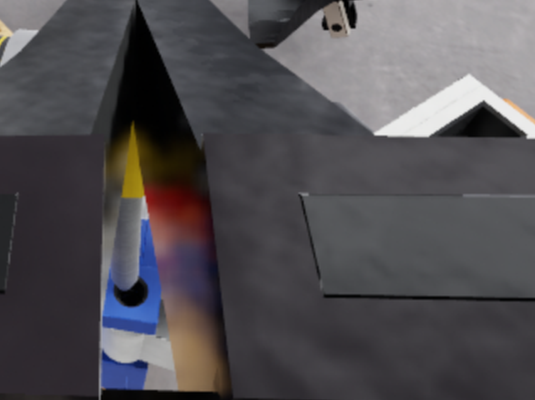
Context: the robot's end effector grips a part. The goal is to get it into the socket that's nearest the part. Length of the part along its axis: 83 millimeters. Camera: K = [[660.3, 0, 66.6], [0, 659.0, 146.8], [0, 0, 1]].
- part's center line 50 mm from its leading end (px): (126, 172)
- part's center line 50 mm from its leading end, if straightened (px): (128, 184)
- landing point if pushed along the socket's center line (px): (123, 291)
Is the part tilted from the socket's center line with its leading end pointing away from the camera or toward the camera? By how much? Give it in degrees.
toward, 3°
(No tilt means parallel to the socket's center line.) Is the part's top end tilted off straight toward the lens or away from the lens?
Away from the lens, 3 degrees.
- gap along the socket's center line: 5 mm
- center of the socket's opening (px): (130, 290)
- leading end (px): (124, 283)
